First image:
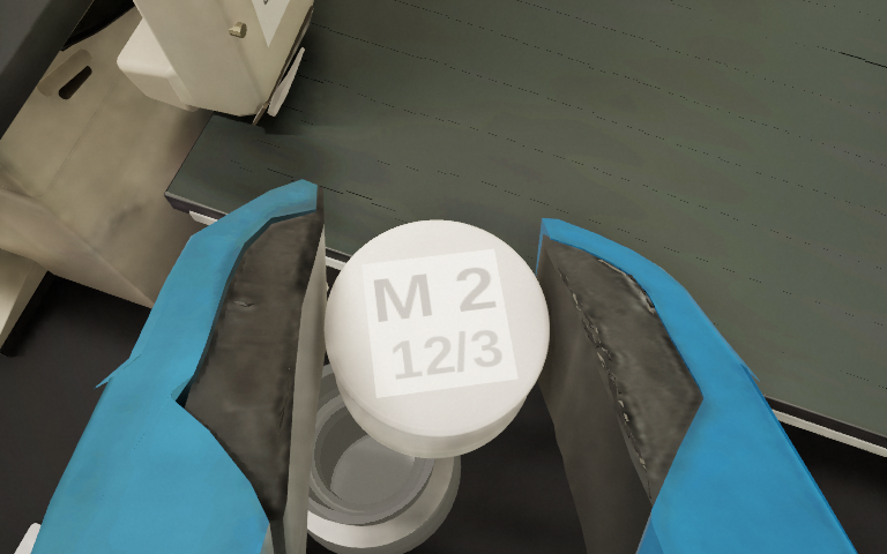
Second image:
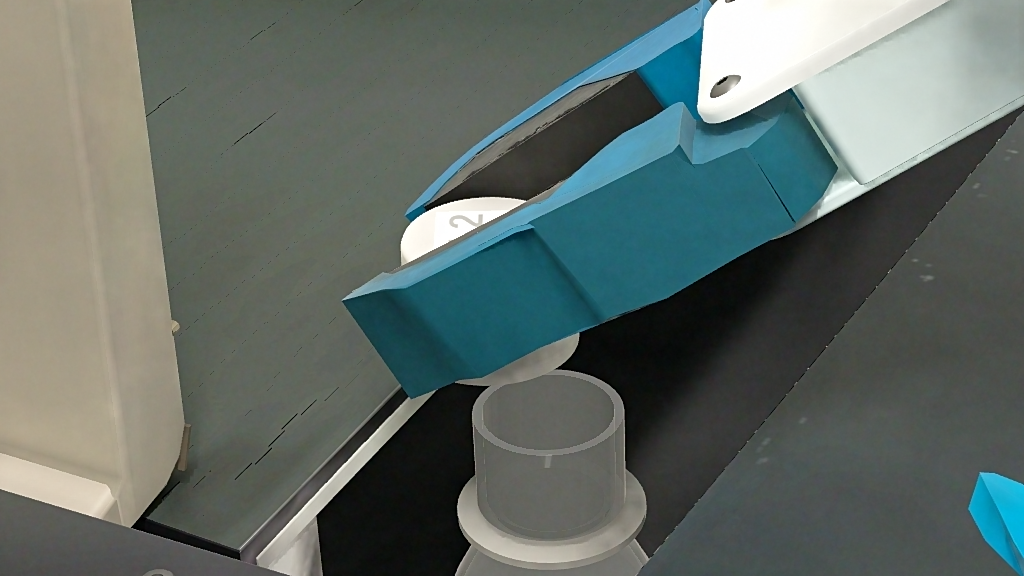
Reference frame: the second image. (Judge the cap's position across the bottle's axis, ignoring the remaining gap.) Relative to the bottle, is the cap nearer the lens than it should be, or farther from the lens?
Farther
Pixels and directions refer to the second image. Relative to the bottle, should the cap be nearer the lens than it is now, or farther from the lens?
Nearer
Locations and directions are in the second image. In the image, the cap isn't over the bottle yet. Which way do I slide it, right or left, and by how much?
Right, 12.4 mm
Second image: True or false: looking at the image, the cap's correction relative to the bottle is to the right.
True
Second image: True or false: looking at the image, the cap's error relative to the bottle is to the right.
False
